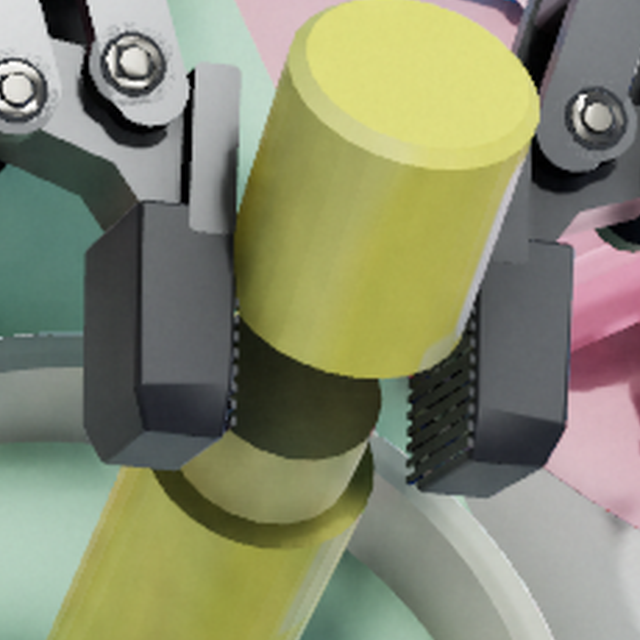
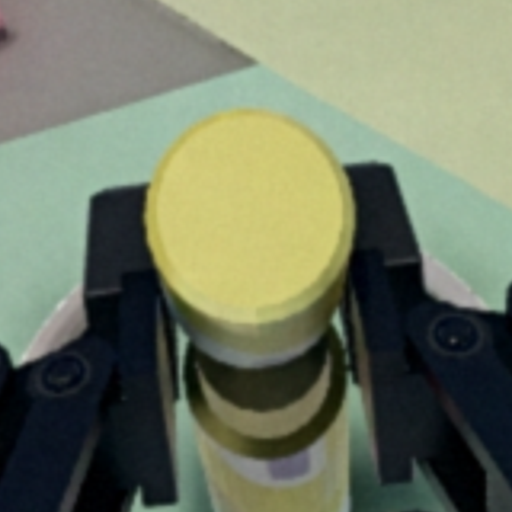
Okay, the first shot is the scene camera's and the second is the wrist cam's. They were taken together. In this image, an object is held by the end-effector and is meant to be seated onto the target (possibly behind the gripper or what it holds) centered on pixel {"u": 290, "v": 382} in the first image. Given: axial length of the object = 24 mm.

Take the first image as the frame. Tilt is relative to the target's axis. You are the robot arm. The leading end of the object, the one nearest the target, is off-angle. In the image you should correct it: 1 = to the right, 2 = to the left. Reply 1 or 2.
2
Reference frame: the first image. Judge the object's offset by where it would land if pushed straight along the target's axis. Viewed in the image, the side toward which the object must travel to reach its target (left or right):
Left
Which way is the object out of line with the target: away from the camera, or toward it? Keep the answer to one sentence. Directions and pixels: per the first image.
It is out of line toward the camera.
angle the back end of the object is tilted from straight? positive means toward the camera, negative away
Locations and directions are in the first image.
-8°
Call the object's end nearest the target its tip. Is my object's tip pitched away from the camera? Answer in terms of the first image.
No.
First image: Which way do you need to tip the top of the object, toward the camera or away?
toward
